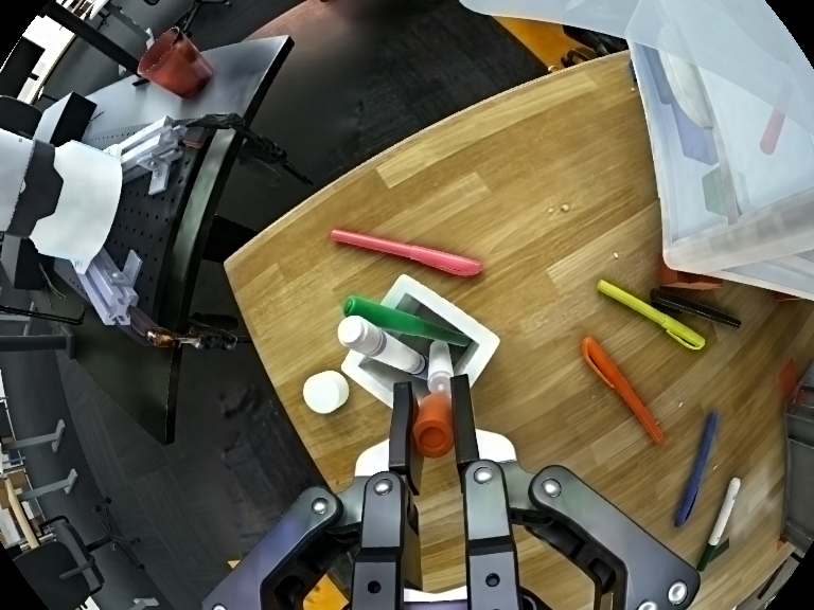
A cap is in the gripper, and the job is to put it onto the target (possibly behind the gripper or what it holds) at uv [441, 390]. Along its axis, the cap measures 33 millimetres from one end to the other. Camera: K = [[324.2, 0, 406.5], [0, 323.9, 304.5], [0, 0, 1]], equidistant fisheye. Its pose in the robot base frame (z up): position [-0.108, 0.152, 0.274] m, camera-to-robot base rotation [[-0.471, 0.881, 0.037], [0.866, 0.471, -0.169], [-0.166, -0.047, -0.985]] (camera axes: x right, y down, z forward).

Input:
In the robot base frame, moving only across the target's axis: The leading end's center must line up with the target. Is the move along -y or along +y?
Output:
-y

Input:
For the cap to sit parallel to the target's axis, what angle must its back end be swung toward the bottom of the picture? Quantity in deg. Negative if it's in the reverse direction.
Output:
-1

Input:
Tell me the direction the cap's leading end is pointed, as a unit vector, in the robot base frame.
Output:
[0.00, -0.04, -1.00]

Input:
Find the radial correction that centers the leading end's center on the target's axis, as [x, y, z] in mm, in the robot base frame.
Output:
[-4.0, -1.8, 0.0]

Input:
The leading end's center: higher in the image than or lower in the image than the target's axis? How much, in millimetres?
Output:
4.4 mm lower

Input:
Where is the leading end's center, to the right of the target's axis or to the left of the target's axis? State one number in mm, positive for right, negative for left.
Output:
-0.4

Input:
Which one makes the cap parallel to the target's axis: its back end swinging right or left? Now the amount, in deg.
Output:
2° left
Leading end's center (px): [437, 410]
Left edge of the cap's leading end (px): [418, 410]
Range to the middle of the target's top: 16.0 cm
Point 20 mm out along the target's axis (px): [438, 400]
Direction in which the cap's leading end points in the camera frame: [0.13, 0.03, 0.99]

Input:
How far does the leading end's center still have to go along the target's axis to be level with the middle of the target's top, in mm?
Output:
Unclear from nearly end-on: probably 8 to 25 mm. A side view would help.
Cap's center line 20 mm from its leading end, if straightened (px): [433, 425]
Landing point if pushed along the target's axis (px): [440, 398]
